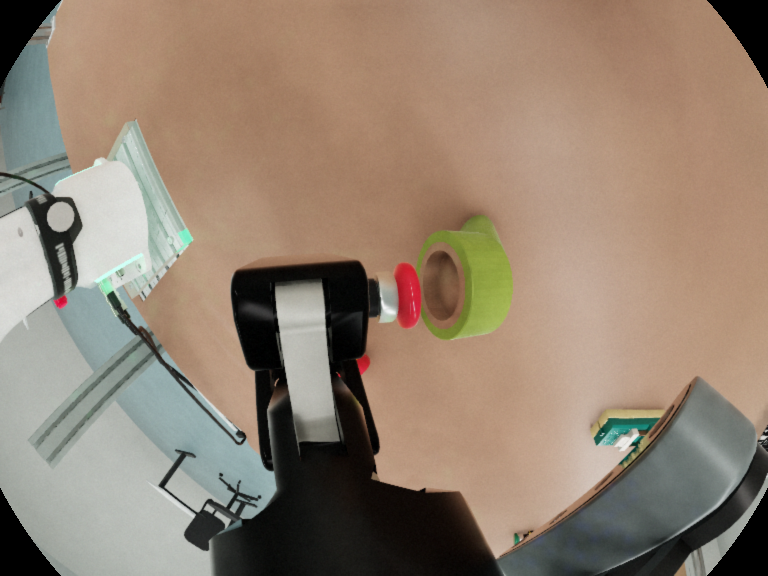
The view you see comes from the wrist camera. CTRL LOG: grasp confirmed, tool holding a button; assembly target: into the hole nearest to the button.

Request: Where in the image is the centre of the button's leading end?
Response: (413, 295)
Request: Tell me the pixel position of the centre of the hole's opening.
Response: (439, 285)
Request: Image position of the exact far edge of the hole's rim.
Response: (423, 286)
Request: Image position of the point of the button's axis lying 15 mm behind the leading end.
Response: (389, 296)
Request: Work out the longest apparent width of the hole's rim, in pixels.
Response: 70
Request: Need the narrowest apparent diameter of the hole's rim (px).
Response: 36
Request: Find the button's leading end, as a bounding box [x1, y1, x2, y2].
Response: [404, 263, 423, 326]
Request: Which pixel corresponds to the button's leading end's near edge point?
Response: (423, 294)
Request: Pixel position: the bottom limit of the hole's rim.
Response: (441, 320)
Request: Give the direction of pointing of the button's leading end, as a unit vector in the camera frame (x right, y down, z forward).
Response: [0.97, -0.06, 0.22]
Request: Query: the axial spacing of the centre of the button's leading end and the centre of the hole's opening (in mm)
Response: 17.1
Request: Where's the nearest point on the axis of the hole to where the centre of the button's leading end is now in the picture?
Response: (414, 286)
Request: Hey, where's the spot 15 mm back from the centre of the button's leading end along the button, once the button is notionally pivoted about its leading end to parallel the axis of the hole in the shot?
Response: (390, 296)
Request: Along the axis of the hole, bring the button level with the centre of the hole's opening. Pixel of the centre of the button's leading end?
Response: (437, 293)
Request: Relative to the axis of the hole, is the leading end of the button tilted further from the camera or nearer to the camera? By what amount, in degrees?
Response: 8° nearer
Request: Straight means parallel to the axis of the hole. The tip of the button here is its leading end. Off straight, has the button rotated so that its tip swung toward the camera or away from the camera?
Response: Toward the camera
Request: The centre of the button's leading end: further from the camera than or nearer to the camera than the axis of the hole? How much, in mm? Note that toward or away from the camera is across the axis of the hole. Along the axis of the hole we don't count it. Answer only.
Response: 3.0 mm further
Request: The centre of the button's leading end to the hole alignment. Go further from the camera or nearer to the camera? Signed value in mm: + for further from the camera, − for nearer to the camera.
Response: -3.0
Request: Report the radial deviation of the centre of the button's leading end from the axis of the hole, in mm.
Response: 5.7
